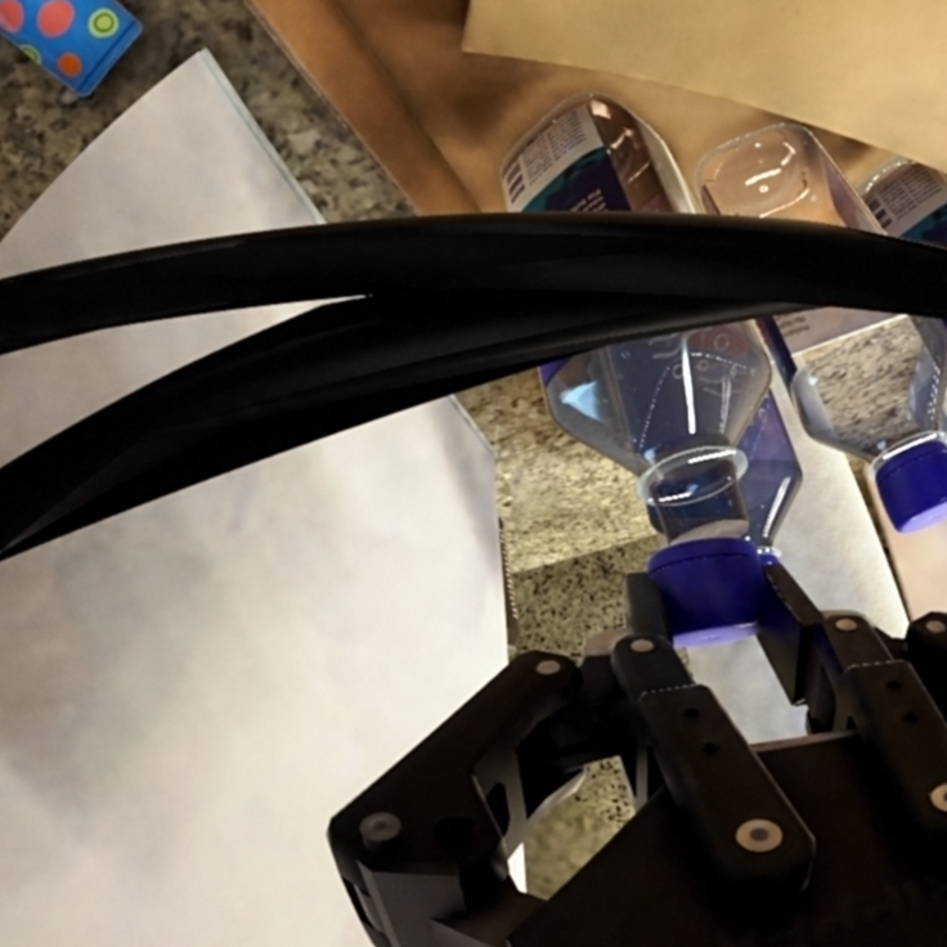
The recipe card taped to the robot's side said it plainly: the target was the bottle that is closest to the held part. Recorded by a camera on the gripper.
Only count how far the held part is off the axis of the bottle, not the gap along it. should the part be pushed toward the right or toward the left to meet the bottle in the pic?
toward the right

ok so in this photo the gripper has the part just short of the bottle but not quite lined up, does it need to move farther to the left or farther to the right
farther to the right

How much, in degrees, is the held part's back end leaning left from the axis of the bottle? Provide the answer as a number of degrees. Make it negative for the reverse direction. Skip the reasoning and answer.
8

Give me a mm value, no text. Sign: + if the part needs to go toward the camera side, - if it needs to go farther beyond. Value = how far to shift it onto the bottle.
-6.2

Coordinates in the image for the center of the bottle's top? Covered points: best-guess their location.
(709, 537)

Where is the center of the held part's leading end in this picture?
(701, 555)

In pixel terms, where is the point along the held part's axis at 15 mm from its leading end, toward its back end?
(708, 611)

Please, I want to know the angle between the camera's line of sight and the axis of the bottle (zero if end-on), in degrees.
72

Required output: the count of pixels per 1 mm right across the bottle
3.7

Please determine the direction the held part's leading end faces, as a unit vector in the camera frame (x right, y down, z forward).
[-0.06, -0.88, 0.46]

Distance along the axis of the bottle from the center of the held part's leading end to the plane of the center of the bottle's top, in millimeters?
6.0 mm

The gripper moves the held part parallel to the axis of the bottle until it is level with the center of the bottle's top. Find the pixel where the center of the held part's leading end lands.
(695, 534)

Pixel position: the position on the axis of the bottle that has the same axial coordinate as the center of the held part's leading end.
(715, 558)
